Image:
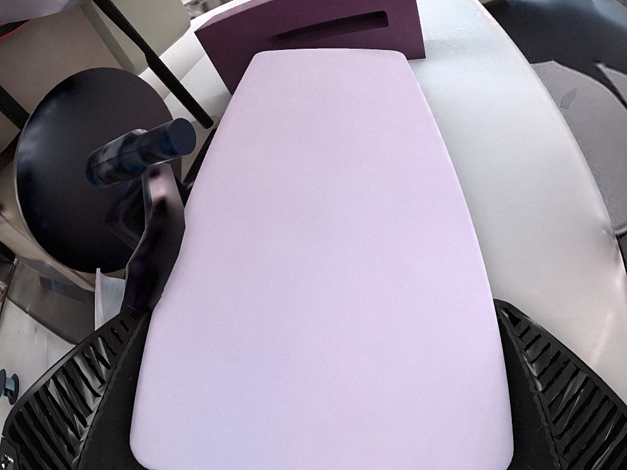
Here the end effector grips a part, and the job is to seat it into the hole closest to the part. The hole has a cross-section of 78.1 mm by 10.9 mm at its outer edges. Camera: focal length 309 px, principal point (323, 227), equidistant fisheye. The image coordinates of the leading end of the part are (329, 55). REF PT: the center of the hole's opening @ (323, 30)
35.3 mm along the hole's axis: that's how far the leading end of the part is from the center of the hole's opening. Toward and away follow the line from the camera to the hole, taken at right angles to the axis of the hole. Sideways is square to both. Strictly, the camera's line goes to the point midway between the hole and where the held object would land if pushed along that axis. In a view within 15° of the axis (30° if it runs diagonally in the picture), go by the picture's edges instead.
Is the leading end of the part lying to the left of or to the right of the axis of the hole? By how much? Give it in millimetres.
Right, 8.4 mm
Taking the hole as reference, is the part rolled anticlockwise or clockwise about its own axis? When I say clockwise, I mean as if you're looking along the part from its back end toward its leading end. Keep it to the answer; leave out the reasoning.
Clockwise
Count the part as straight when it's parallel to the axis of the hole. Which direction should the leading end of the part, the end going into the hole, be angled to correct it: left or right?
right
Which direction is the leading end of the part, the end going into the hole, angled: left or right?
left
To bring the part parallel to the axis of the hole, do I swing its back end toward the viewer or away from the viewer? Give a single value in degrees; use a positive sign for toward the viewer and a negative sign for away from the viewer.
-7
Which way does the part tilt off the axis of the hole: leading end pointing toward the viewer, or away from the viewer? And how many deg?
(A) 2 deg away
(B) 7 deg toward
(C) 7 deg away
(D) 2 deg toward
C
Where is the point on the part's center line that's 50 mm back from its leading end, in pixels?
(328, 102)
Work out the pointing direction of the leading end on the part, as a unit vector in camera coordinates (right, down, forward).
[0.02, -0.81, 0.59]
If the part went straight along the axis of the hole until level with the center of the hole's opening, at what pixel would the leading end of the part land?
(338, 31)
